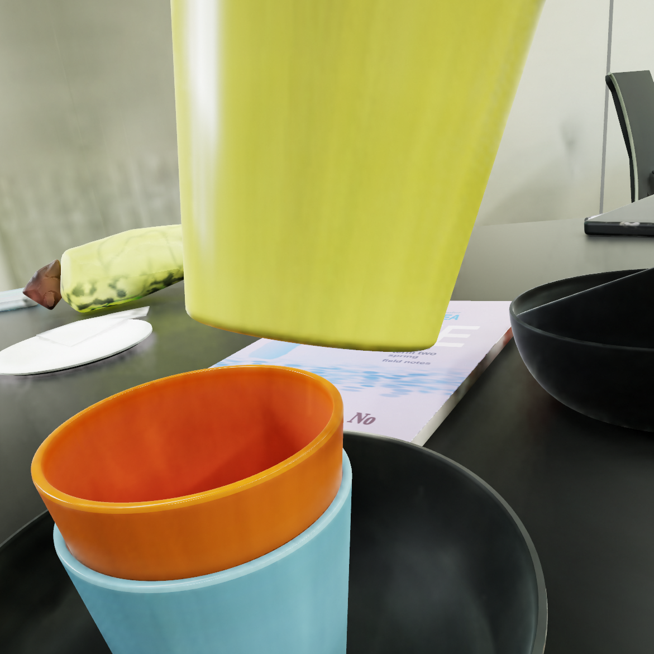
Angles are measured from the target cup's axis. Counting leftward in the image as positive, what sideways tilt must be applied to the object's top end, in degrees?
17°

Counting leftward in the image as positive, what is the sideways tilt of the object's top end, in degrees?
-17°

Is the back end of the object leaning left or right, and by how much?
Right, 17°

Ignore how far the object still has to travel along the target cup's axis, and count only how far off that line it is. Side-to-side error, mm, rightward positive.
31.4 mm

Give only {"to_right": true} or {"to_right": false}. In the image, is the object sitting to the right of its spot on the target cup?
{"to_right": true}

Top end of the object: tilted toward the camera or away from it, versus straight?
Away

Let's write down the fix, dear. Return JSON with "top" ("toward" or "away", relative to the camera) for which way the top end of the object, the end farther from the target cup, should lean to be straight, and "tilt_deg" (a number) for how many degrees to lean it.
{"top": "toward", "tilt_deg": 8}

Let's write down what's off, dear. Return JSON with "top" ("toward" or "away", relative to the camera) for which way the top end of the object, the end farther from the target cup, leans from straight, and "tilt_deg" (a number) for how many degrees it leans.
{"top": "away", "tilt_deg": 8}

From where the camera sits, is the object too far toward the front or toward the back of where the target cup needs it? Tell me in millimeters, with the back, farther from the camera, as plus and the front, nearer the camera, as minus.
-16.3 mm

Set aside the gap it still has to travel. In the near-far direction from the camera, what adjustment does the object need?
Move it farther from the camera.

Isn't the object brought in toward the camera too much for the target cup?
Yes
